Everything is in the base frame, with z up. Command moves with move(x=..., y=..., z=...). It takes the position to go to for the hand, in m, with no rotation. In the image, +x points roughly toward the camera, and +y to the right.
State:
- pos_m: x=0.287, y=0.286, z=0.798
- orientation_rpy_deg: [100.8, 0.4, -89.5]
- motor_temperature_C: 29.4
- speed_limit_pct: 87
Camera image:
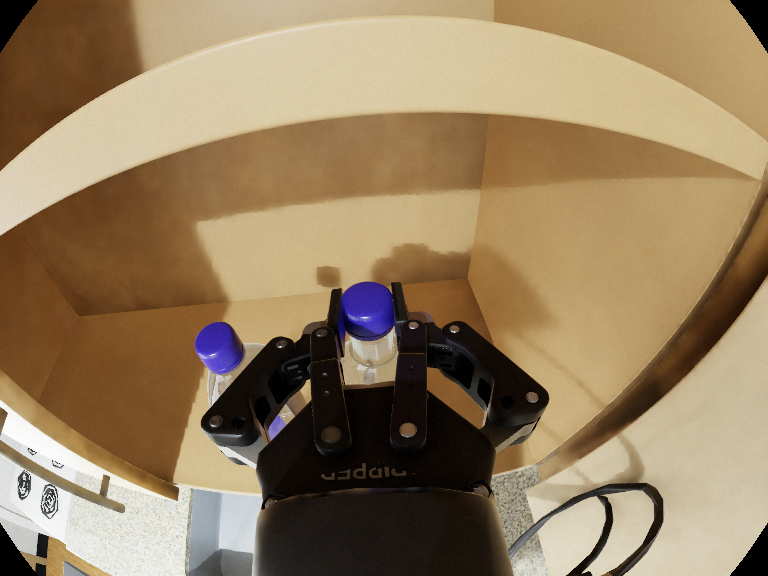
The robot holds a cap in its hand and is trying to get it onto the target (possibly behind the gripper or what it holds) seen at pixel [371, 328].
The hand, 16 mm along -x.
move(x=0.271, y=0.286, z=0.798)
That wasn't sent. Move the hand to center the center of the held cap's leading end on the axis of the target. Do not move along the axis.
move(x=0.291, y=0.287, z=0.798)
